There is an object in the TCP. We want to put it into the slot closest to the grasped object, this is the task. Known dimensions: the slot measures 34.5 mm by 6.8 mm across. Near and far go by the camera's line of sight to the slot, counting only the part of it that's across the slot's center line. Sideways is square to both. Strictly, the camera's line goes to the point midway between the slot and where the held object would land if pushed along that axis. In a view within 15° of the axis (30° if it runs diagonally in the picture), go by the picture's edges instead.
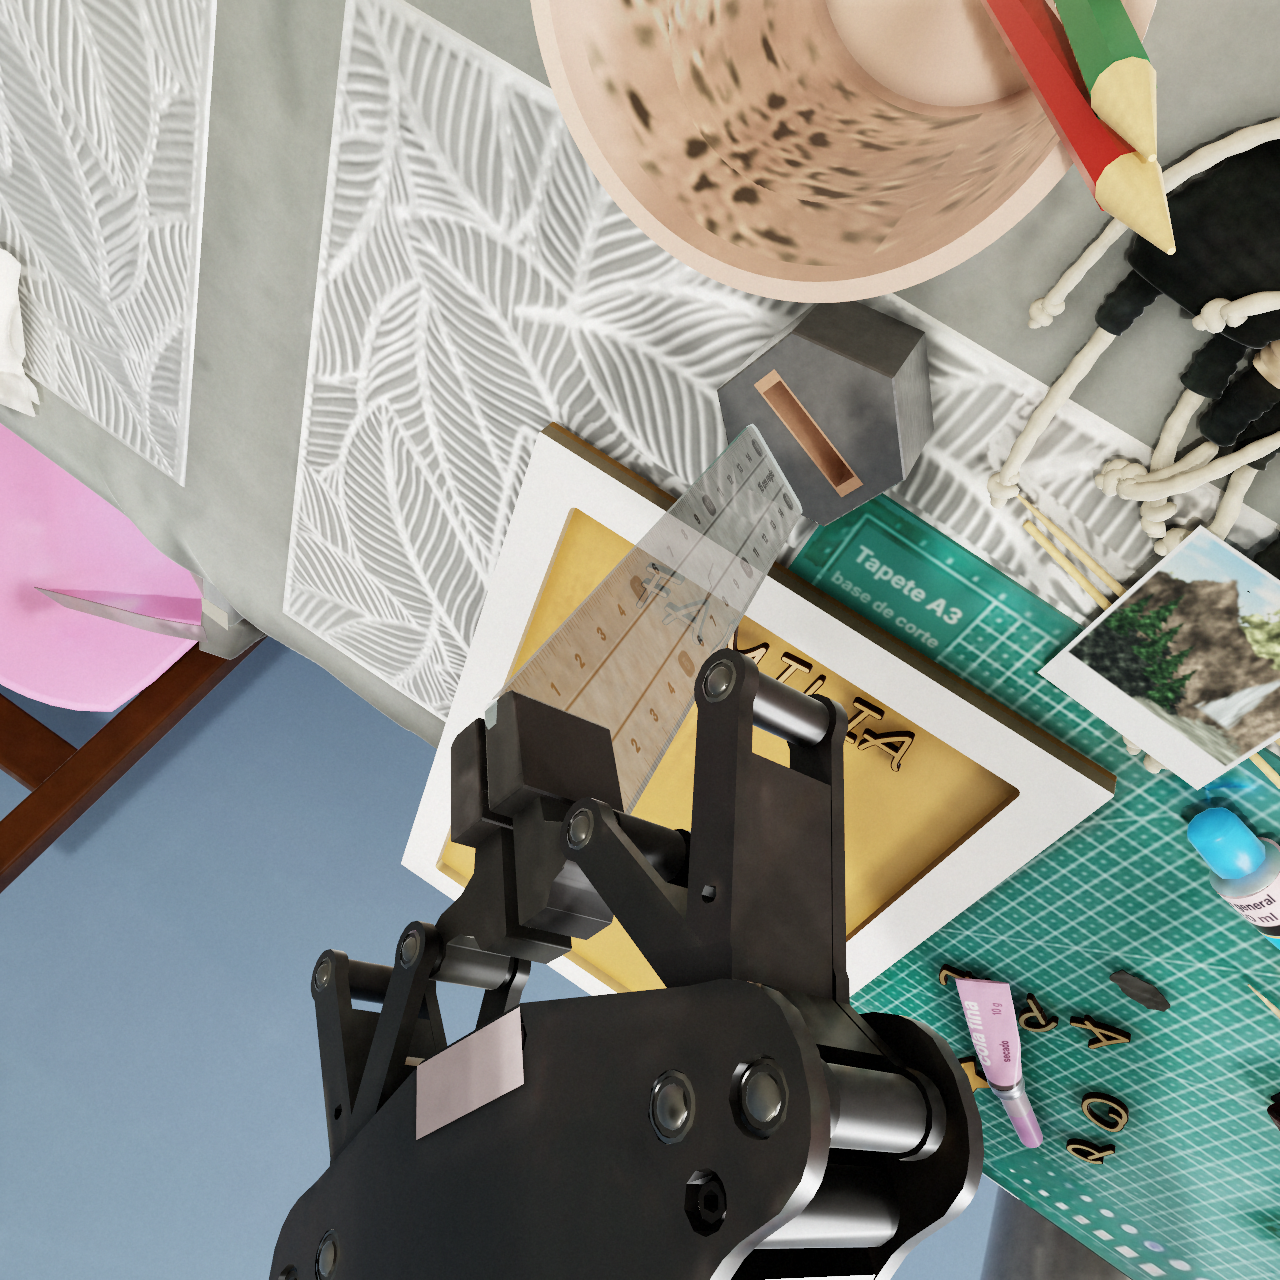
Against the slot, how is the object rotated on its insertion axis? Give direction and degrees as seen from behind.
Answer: Clockwise 7°
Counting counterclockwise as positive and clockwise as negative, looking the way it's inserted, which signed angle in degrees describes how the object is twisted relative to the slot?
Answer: -7°
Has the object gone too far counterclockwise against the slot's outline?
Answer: No
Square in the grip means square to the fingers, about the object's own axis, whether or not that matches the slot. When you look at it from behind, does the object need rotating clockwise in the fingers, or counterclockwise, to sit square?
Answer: counterclockwise
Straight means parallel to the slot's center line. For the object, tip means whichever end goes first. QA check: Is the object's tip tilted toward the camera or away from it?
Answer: The tip is tilted 13° away from the camera.
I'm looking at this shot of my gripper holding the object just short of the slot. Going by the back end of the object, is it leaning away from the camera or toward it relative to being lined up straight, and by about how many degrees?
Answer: Toward the camera, 13°
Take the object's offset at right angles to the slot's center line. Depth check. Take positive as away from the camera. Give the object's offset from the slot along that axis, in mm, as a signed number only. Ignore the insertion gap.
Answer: +11.9
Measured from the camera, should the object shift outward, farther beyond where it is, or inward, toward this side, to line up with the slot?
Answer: Inward
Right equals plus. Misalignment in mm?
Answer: -1.6 mm
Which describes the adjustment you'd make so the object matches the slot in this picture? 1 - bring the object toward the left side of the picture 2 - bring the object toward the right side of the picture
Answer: 2
